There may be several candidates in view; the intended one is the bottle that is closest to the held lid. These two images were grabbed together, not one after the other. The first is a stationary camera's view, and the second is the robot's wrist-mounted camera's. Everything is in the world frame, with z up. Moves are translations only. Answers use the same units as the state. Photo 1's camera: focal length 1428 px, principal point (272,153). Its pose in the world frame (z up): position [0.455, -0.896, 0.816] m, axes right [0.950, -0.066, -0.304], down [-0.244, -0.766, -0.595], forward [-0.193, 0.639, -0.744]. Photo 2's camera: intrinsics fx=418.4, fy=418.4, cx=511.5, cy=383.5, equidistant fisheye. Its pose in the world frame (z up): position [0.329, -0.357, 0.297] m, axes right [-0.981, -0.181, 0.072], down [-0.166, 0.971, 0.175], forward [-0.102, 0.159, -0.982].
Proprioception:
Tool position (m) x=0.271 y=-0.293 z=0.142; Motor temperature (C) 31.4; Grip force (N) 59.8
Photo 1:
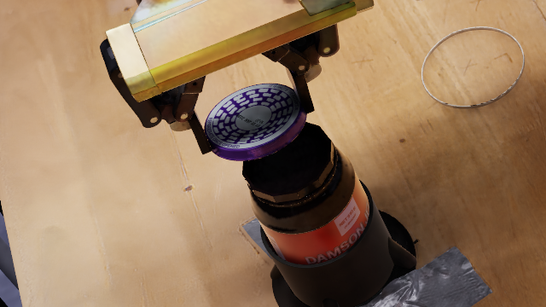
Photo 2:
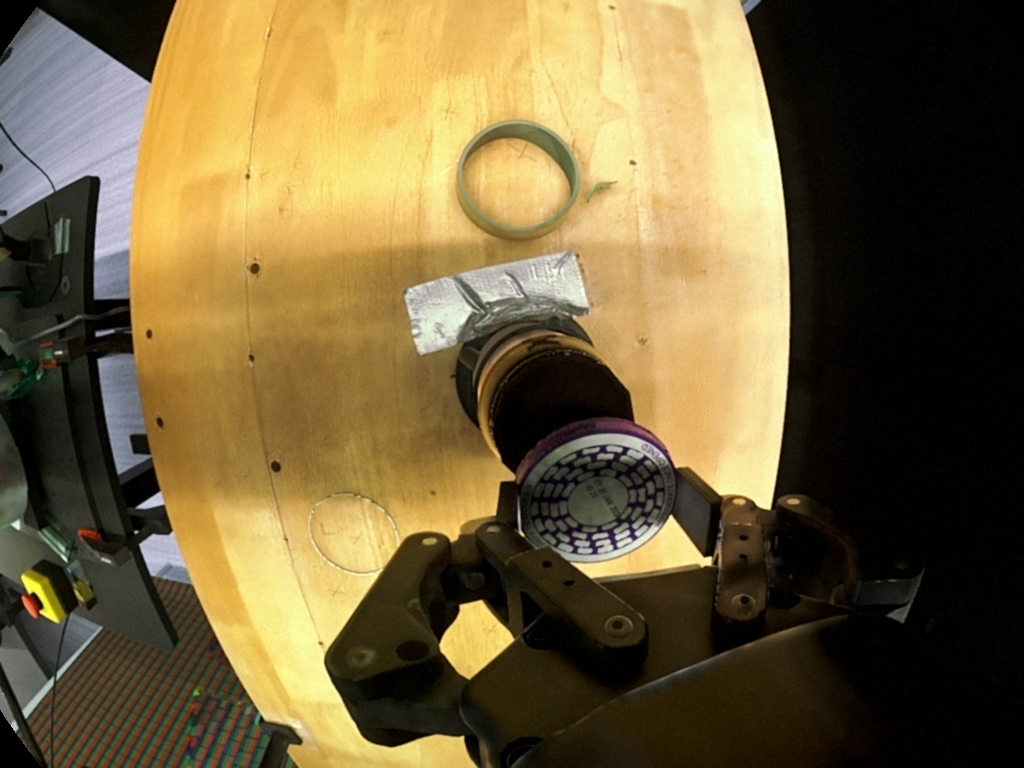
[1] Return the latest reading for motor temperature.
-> 31.4 C

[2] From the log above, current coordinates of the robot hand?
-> x=0.271 y=-0.293 z=0.142
